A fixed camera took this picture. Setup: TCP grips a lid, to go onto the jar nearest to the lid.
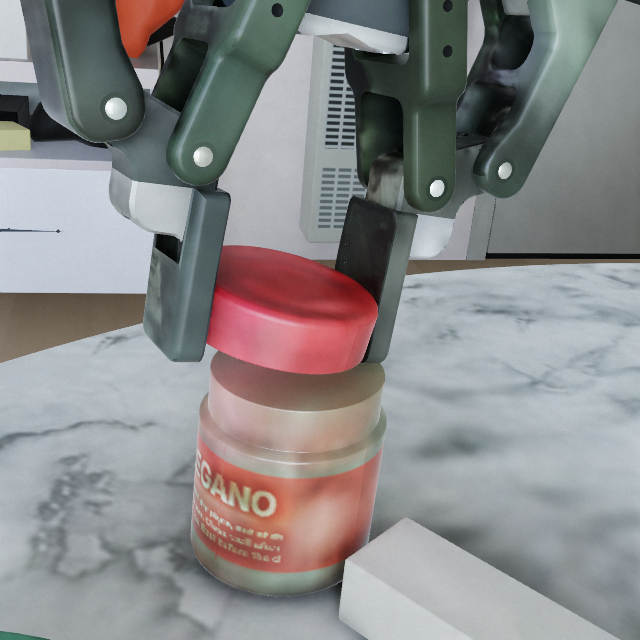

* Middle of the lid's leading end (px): (272, 328)
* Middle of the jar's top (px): (298, 366)
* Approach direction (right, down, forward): [-0.08, 0.91, 0.41]
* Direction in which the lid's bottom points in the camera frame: [-0.27, 0.89, 0.37]
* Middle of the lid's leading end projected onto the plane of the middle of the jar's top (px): (270, 362)

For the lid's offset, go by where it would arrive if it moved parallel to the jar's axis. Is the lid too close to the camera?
No.

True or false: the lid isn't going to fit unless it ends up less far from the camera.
True

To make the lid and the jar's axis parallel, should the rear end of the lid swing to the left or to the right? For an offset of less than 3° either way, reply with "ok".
Left

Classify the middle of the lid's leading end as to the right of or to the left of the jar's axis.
Left

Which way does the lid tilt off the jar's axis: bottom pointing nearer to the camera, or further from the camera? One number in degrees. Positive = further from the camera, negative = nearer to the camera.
-2

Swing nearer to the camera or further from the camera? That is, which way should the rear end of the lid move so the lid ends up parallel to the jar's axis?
Nearer
